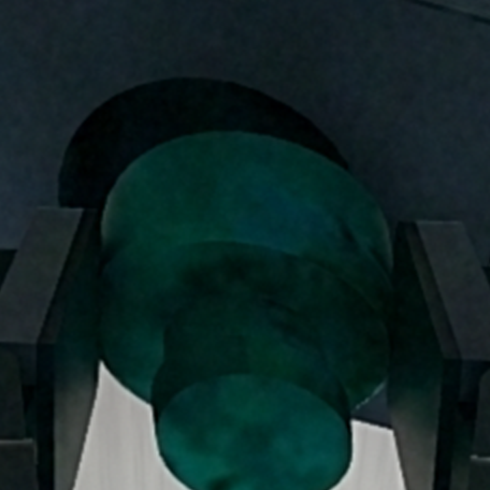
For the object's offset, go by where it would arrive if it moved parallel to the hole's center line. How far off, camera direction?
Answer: 2.0 mm too far from the camera.

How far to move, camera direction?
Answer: 2.0 mm toward the camera.

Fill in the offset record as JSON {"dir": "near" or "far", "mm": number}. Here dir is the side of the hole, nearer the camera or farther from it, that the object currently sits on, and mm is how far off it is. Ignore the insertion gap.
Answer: {"dir": "far", "mm": 2.0}

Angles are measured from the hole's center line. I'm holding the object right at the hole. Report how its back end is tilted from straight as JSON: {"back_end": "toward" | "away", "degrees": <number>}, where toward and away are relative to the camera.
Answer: {"back_end": "away", "degrees": 12.9}

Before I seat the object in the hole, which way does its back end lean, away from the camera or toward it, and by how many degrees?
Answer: Away from the camera, by 12.9 degrees.

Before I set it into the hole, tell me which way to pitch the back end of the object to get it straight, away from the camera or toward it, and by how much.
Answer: Toward the camera by 12.9°

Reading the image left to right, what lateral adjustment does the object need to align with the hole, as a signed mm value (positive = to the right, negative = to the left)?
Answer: -4.5 mm

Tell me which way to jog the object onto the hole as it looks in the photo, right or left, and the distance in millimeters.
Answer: Left, 4.5 millimeters
